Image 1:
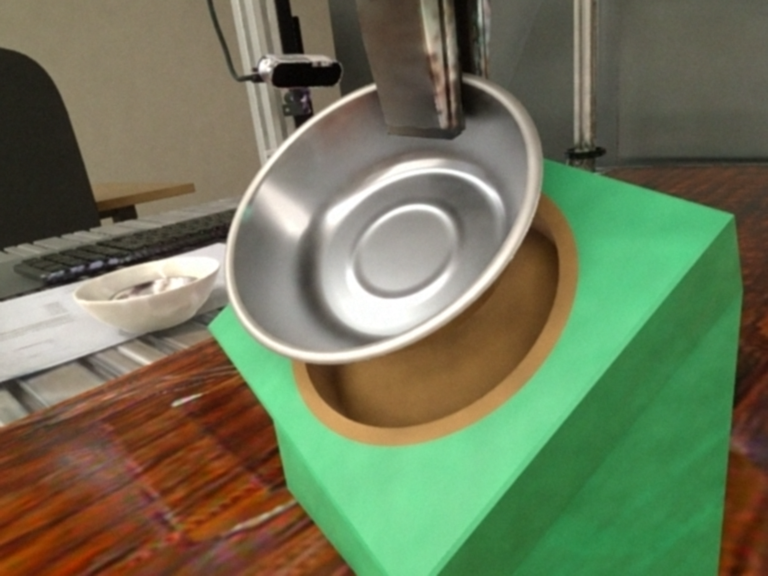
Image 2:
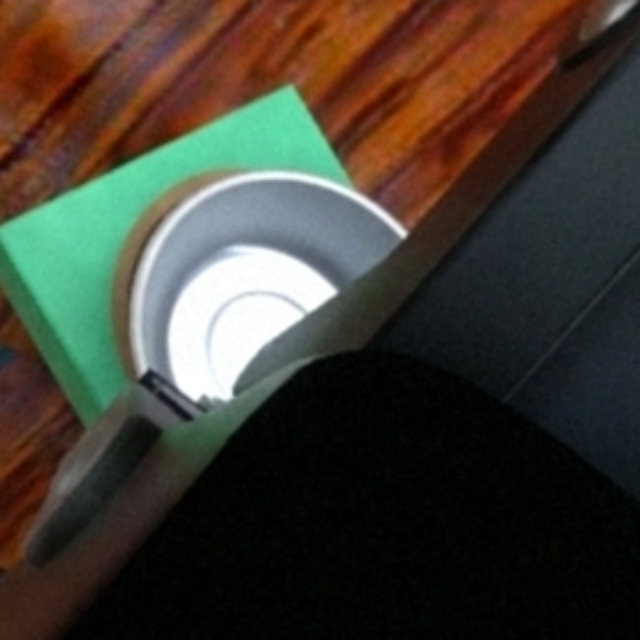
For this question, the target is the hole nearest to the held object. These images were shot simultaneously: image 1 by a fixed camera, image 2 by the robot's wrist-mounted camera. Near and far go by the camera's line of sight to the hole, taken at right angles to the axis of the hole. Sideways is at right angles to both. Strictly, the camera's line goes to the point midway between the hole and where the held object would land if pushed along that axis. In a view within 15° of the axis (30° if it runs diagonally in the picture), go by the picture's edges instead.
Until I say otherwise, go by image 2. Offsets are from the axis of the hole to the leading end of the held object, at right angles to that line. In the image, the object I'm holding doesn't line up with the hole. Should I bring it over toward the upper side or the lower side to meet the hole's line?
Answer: upper

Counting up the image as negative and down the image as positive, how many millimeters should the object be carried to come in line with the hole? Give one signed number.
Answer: -10 mm

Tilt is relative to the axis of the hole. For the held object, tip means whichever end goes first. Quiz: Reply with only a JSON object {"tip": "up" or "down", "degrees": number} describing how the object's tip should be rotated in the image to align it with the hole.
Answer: {"tip": "up", "degrees": 7}

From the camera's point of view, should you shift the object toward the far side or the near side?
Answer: The far side
